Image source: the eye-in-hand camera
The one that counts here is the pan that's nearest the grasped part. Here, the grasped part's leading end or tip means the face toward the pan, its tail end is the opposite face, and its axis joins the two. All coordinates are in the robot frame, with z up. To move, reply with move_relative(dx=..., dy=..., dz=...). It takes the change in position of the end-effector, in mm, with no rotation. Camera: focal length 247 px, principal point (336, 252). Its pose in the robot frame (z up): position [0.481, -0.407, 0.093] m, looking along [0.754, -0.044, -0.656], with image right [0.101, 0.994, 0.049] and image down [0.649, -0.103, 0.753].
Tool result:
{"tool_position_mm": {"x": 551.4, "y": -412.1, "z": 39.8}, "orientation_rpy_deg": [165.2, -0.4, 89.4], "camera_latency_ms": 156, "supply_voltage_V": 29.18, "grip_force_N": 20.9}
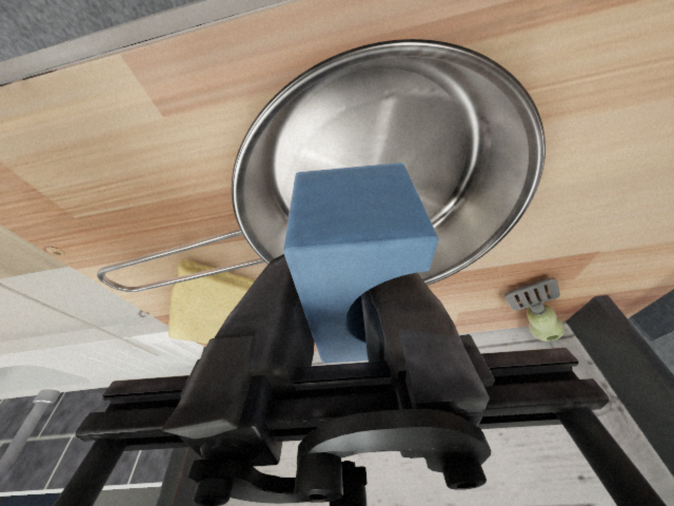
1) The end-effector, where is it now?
{"x": 551.4, "y": -412.1, "z": 39.8}
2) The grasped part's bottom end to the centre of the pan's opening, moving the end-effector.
move_relative(dx=-5.5, dy=11.3, dz=-4.1)
